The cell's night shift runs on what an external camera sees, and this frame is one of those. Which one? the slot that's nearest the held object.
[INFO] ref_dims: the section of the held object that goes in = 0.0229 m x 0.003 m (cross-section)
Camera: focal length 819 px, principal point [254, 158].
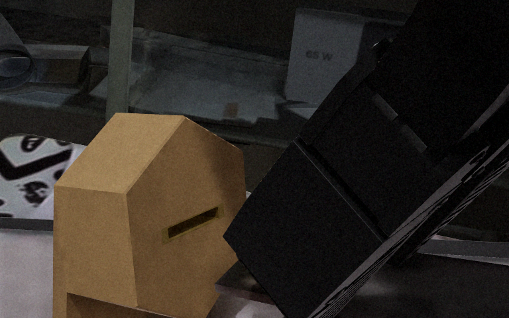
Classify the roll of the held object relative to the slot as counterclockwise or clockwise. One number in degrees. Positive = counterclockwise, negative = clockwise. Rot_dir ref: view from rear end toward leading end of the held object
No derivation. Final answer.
11
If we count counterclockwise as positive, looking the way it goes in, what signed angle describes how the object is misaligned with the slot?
11°
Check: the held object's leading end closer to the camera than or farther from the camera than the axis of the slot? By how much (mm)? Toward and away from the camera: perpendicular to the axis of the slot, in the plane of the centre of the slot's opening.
11.2 mm farther
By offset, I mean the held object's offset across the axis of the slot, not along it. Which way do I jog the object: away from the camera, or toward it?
toward
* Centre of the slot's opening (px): [194, 222]
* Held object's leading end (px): [233, 268]
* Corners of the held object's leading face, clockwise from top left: [210, 283], [252, 246], [253, 254], [212, 291]
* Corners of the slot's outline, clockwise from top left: [167, 228], [217, 206], [218, 218], [169, 240]
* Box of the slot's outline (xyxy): [167, 206, 218, 240]
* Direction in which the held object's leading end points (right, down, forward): [-0.83, -0.05, 0.56]
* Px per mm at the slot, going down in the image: 3.4
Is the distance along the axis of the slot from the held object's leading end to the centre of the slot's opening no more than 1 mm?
No
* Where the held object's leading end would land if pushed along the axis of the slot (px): [210, 264]
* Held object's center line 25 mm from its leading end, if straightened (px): [305, 280]
